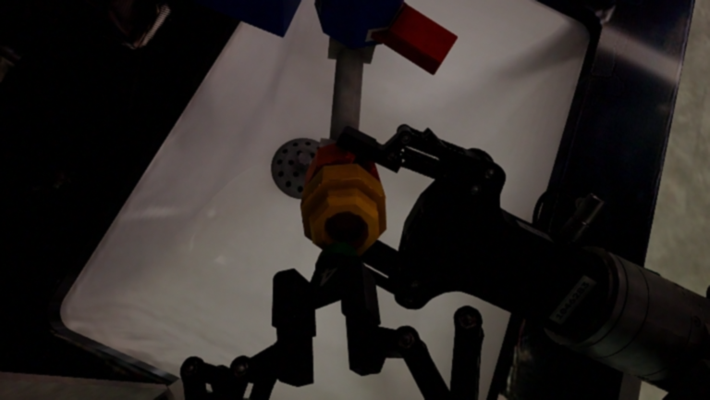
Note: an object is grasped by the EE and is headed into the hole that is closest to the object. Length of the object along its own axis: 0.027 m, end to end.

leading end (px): x=340, y=258
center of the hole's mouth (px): x=344, y=232
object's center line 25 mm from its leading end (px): x=329, y=291
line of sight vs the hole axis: 30.5°
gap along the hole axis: 3.8 mm
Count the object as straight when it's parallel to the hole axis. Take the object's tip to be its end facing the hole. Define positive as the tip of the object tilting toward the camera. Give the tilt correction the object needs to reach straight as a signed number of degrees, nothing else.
6.7
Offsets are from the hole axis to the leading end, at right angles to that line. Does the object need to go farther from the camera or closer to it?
Closer to the camera, by 9.7 mm.
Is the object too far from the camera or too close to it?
Too far from the camera, by 9.7 mm.
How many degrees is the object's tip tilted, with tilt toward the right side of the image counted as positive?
8.6°
